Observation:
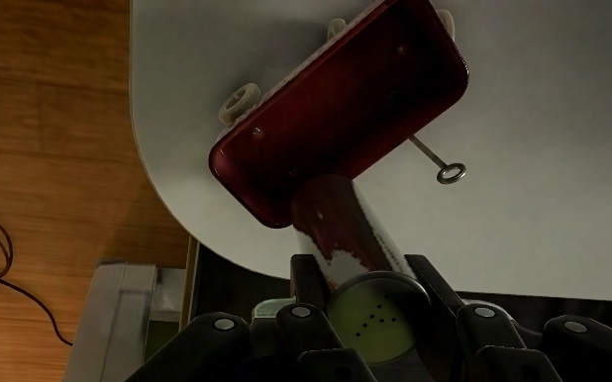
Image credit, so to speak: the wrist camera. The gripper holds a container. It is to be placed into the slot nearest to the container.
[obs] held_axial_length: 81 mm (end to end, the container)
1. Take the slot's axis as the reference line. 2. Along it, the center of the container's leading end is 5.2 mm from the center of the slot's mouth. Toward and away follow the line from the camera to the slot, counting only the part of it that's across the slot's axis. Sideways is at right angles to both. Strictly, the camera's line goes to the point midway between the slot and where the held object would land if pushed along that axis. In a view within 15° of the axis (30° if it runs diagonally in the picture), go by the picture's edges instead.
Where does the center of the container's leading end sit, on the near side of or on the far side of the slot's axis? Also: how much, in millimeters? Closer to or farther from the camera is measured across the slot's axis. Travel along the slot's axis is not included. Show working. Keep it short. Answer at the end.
Leading end at [327, 209], slot at [336, 123]
Gap along the axis ≈ 5.2 mm
Pushed straight in, it lands at [325, 203]
Its miss has a component of 66.1 px to the far side
Scale that way ≈ 2.21 px/mm
Offset = 66.1 / 2.21 = 29.9 mm
Answer: far side, 29.9 mm
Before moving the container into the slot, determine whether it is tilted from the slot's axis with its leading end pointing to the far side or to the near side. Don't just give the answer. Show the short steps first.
If it were straight, the container would be seen about 31° from end-on
It's seen about 24° from end-on
Its back end leans 31 - 24 = 7° to the near side, so its leading end points to the far side
Answer: far side
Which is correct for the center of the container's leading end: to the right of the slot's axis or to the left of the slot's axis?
left
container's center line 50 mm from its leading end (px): [352, 267]
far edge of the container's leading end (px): [343, 239]
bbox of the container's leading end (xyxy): [290, 173, 365, 243]
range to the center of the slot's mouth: 21.0 cm
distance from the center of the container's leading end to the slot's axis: 34.9 mm
